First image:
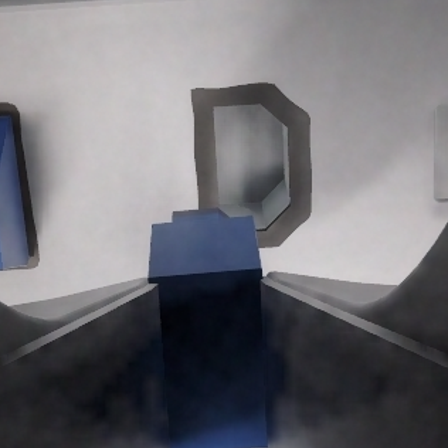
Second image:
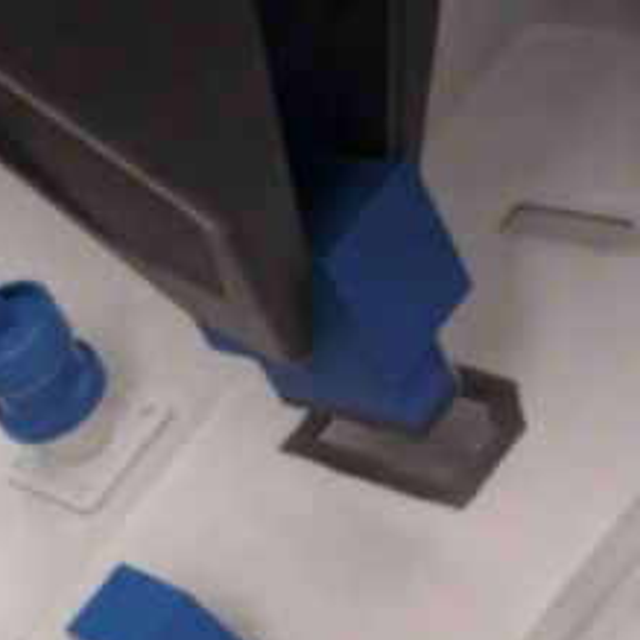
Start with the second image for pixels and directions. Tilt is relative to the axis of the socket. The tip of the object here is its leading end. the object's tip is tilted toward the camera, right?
yes
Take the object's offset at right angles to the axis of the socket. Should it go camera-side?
No.
